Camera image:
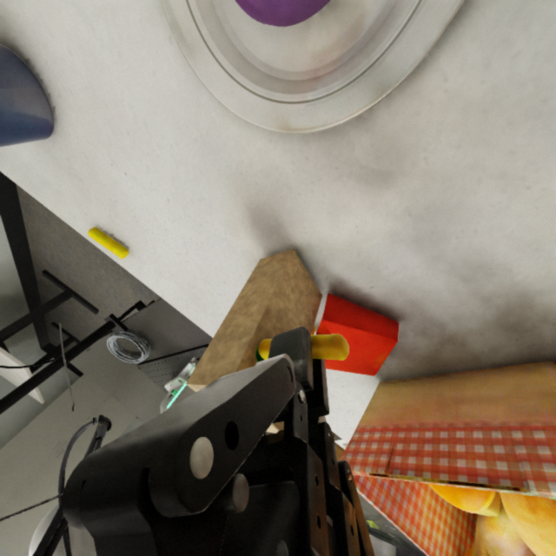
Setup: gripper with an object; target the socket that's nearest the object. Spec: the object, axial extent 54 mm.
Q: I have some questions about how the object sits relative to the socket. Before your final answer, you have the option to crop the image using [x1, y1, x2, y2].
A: [240, 290, 360, 410]
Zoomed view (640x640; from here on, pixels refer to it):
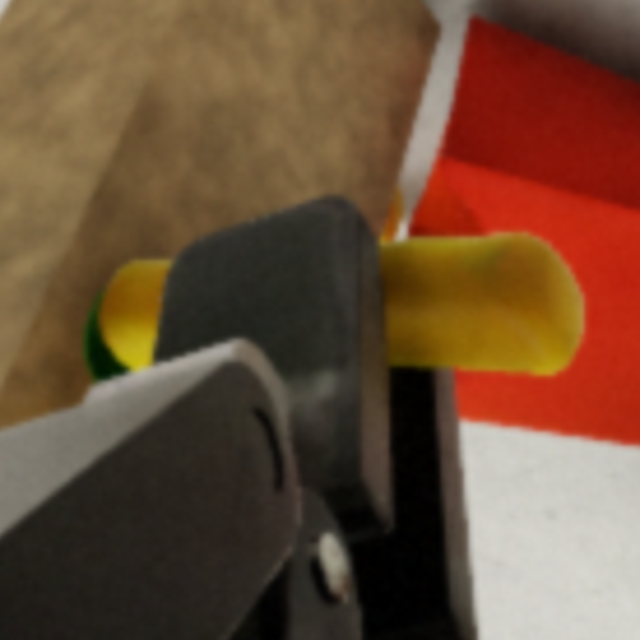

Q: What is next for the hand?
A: Move the object 3.3 mm down in the image and 1.6 mm away from the camera. Then push it straight in.

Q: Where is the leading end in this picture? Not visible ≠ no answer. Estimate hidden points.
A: (125, 322)

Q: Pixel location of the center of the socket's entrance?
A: (129, 351)

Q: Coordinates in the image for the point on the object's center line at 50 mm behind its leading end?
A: (524, 306)

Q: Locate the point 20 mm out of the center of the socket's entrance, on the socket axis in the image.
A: (270, 346)

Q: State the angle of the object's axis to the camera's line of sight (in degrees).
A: 49°

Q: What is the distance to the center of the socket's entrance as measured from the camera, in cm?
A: 16.8 cm

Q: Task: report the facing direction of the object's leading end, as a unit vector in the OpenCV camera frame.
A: [-0.79, 0.19, 0.58]

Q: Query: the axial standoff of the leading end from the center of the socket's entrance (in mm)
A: 0.9 mm

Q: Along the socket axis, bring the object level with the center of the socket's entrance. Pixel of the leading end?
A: (120, 322)

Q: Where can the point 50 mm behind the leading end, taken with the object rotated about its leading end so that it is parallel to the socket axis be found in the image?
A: (526, 302)
